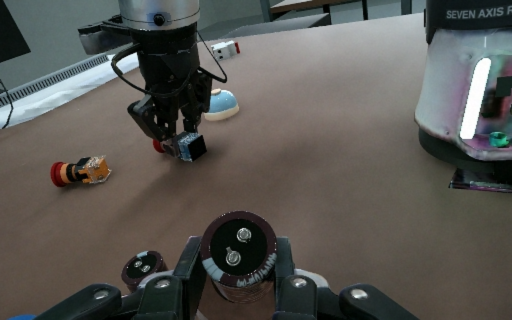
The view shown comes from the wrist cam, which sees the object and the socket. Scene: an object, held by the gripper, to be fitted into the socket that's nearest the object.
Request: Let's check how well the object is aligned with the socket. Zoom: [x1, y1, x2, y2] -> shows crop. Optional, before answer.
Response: [150, 180, 290, 320]
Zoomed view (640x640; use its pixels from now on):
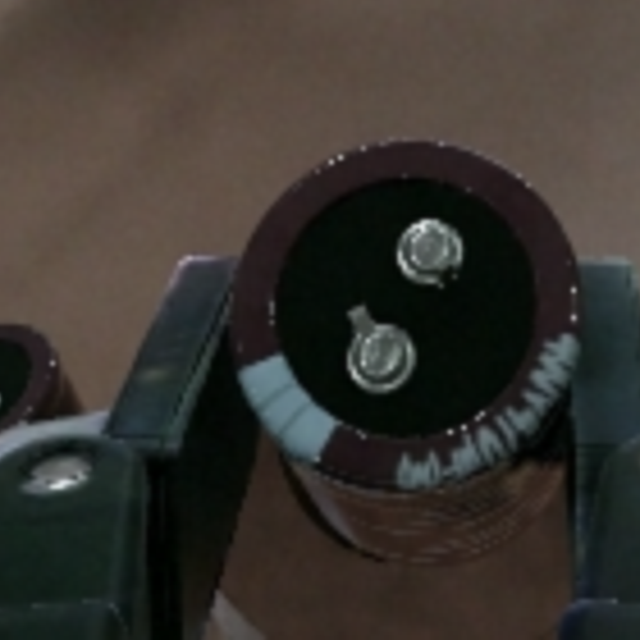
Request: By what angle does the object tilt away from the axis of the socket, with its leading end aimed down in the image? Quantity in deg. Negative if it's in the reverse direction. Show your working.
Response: Leading end at (434,421)
30 mm back along its center line: (417,349)
If it were straight, that would be at (464,343)
The difference has a component of 7.2 px down in the image
At about 10.7 px/mm, that's 7.2 / 10.7 = 0.7 mm
Its back end leans asin(0.7 / 30) = 1° that way, so its leading end points up in the image
So: -1
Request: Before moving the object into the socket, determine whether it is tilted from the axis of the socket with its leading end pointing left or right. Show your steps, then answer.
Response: Leading end at (434,421)
30 mm back along its center line: (417,349)
If it were straight, that would be at (464,343)
The difference has a component of 47.2 px left
At about 10.69 px/mm, that's 47.2 / 10.69 = 4.4 mm
Its back end leans asin(4.4 / 30) = 8° that way, so its leading end points right
So: Right
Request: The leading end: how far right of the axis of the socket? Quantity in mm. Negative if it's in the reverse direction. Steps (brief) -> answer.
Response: Leading end at (434,421), socket at (410,422)
Gap along the axis ≈ 18.3 mm
Pushed straight in, it lands at (420,458)
Its miss has a component of 10.9 px right
Scale that way ≈ 8.33 px/mm
Offset = 10.9 / 8.33 = 1.3 mm
So: 1.3
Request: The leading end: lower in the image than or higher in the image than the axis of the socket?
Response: Lower
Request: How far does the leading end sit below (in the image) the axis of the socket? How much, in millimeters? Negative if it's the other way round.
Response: 4.2
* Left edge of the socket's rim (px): (276,419)
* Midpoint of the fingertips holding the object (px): (426,359)
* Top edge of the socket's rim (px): (413,292)
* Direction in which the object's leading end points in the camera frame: [0.03, 0.50, 0.86]
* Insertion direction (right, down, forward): [-0.12, 0.52, 0.85]
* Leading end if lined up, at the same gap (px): (423,382)
